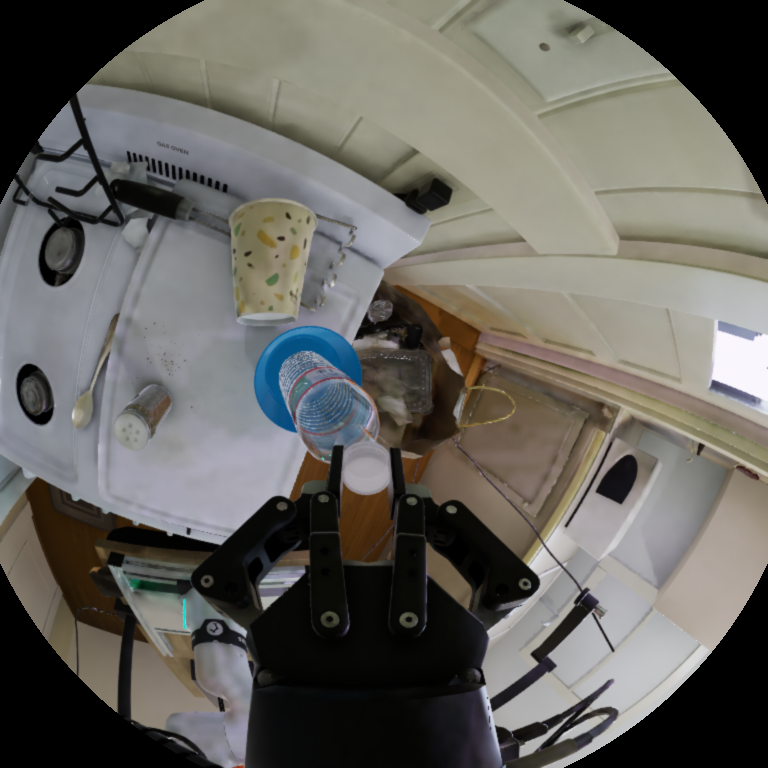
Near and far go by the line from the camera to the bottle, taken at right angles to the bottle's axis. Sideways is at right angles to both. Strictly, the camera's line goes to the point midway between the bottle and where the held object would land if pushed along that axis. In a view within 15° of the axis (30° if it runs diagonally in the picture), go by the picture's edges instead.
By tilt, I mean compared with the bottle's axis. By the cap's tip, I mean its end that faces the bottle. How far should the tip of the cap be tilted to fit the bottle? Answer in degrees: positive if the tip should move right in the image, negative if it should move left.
-18.4°
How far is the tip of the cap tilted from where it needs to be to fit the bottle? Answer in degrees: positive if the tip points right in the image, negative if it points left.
+18.4°
